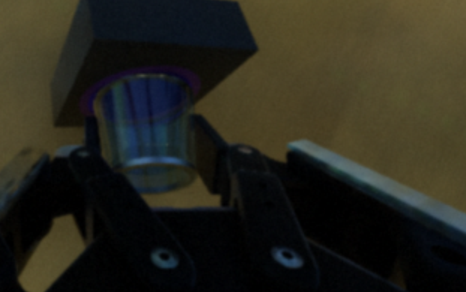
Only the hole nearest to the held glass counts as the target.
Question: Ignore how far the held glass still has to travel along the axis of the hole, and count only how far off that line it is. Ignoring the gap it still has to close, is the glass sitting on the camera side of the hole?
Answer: Yes
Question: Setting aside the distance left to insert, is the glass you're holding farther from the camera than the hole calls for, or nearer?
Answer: Nearer
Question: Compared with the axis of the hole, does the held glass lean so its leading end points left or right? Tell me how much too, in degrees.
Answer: 5.0° right
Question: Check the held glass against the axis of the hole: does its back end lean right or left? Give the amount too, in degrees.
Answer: 5.0° left
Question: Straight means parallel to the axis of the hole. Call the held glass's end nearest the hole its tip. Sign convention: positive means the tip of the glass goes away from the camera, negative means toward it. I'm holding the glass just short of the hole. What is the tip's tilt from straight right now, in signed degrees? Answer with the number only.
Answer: 8.1
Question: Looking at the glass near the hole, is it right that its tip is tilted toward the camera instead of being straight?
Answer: No
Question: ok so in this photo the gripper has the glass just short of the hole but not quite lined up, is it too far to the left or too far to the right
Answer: too far to the right
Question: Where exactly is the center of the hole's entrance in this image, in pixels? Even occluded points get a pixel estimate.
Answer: (138, 98)
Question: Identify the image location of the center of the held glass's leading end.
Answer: (142, 102)
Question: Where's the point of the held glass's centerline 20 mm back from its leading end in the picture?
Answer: (146, 138)
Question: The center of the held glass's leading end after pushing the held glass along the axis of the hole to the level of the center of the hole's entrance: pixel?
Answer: (140, 90)
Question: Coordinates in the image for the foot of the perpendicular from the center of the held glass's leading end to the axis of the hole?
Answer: (141, 110)
